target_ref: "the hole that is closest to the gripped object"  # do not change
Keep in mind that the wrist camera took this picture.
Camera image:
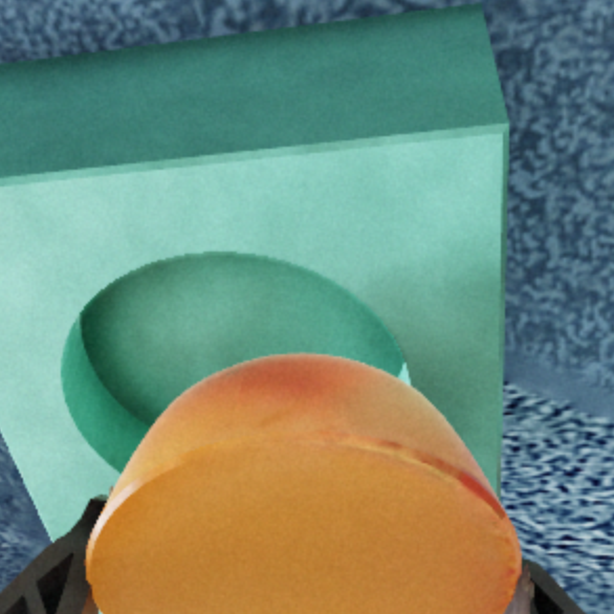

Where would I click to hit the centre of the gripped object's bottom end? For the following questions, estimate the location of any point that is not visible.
(299, 458)
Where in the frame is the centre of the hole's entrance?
(233, 399)
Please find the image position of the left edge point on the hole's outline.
(61, 380)
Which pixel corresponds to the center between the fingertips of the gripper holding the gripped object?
(299, 461)
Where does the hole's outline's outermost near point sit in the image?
(244, 252)
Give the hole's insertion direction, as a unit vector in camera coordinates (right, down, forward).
[0.09, -0.69, 0.72]
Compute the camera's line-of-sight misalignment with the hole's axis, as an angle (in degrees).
42.8 degrees
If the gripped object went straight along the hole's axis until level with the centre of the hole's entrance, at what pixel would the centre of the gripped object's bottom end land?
(302, 410)
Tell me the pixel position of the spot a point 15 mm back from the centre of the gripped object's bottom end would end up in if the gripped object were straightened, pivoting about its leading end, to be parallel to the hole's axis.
(291, 573)
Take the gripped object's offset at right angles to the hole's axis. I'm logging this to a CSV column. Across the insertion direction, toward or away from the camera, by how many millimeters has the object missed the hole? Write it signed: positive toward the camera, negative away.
-0.7
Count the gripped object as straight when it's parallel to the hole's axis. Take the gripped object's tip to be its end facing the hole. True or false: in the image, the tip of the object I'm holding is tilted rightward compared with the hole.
False
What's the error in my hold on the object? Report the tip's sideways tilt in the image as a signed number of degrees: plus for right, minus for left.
-3.5°
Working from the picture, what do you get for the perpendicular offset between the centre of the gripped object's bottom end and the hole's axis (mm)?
7.7 mm
